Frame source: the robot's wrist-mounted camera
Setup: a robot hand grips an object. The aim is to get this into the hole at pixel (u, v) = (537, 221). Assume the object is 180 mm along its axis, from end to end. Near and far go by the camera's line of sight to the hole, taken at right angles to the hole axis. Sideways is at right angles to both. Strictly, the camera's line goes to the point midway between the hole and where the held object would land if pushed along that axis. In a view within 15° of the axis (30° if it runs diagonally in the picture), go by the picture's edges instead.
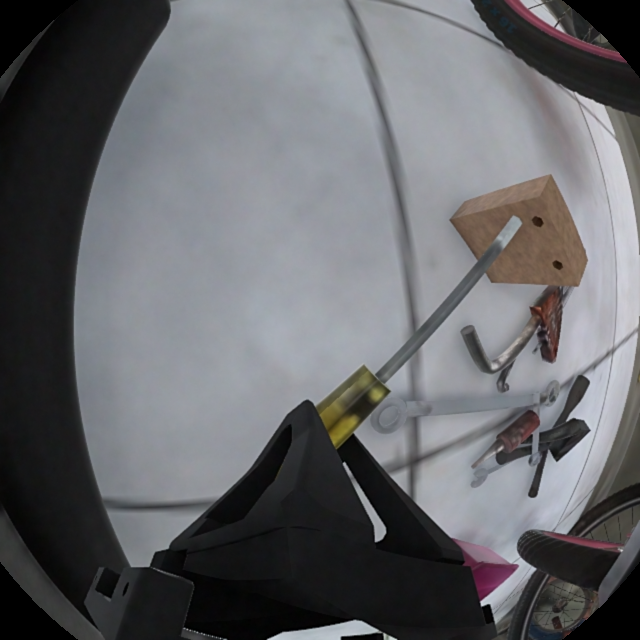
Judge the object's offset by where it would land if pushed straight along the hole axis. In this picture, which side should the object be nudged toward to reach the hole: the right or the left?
It should be nudged toward the right.

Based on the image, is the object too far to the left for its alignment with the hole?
Yes

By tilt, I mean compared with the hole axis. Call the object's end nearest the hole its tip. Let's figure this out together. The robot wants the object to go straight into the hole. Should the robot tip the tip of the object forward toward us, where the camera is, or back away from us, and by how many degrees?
Back away from us, 7 degrees.

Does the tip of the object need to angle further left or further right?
Further left

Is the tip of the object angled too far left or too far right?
Too far right

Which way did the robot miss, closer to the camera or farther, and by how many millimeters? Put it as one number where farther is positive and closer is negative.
-15.2 mm
